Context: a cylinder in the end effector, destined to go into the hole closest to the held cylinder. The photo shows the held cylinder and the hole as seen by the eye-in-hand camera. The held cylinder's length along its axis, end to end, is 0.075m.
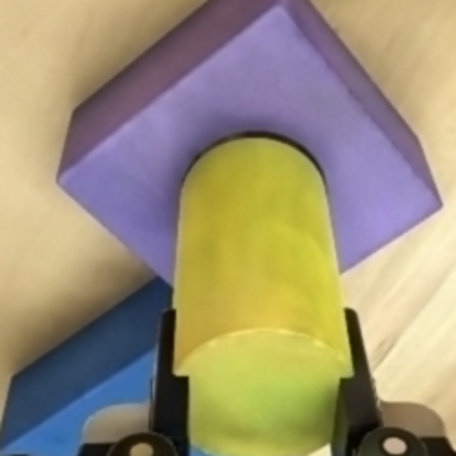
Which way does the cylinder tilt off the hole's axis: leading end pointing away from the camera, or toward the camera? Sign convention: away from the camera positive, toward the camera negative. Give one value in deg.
0
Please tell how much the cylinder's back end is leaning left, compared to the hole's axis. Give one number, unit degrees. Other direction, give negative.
1
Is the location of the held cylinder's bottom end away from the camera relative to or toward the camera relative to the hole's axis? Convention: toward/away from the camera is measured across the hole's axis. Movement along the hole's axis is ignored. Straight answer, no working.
Toward
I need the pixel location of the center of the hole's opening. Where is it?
(254, 195)
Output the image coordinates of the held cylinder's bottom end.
(253, 200)
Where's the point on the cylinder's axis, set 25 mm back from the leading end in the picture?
(256, 256)
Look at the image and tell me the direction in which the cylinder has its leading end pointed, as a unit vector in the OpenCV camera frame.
[-0.07, -0.61, 0.79]
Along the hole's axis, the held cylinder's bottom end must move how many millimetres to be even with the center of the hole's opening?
5 mm
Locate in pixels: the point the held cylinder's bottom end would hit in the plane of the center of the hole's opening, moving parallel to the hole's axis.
(252, 190)
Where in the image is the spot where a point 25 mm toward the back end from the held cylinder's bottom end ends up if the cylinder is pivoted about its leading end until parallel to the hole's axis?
(257, 255)
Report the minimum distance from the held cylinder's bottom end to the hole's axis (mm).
2
